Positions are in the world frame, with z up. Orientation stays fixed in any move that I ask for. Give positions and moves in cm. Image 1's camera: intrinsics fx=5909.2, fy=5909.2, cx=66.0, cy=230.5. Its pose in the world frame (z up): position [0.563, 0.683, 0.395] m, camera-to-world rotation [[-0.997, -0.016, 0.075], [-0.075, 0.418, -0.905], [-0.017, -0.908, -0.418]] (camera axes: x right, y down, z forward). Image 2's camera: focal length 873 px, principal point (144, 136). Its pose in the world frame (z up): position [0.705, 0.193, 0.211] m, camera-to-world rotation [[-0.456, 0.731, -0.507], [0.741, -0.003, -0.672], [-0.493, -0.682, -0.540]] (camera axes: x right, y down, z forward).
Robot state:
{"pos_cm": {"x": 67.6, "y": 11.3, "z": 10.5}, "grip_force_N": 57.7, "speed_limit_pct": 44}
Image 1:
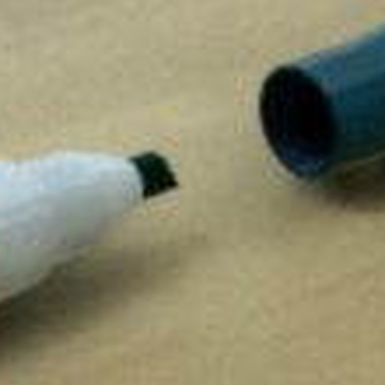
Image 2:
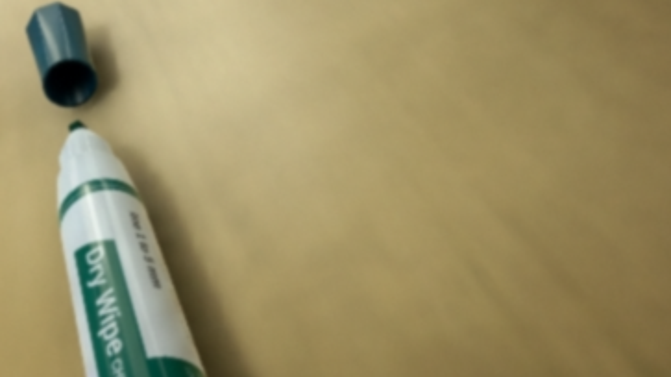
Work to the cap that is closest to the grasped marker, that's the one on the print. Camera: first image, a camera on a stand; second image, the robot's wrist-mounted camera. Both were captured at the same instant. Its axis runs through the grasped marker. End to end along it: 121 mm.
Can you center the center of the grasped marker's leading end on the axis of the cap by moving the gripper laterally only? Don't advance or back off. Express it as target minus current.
{"x": -0.1, "y": 0.1, "z": 0.2}
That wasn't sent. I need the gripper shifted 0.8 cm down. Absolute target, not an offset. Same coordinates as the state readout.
{"x": 67.6, "y": 11.3, "z": 9.7}
